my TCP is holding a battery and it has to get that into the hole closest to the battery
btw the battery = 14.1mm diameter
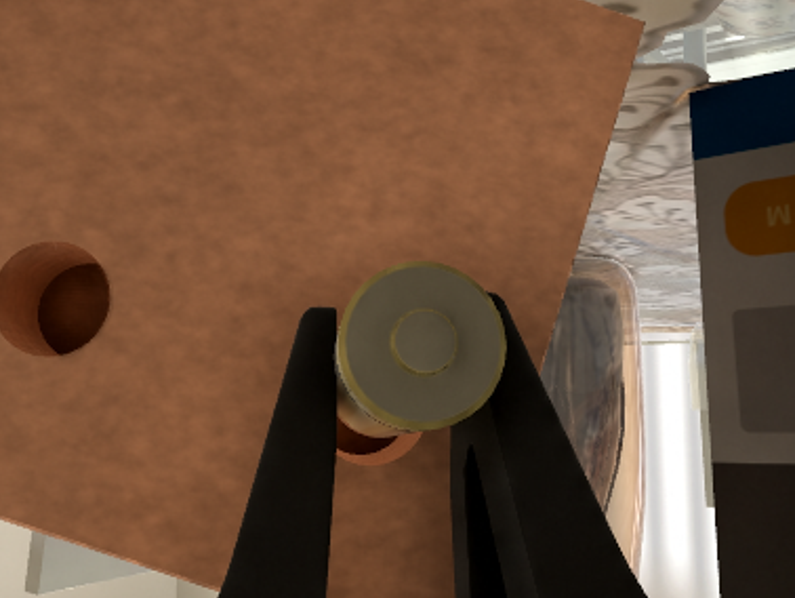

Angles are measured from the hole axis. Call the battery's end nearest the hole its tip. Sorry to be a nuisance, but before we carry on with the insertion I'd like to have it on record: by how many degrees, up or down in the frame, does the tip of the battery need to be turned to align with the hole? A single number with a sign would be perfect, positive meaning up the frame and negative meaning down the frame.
+4°
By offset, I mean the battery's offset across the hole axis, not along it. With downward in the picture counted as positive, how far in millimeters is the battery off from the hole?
-3 mm
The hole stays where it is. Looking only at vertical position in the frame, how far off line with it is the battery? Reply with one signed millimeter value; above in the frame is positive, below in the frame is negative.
+3 mm
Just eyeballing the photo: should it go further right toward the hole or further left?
It should go further left.
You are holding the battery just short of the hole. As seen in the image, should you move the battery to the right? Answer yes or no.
No
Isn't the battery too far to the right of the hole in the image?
Yes
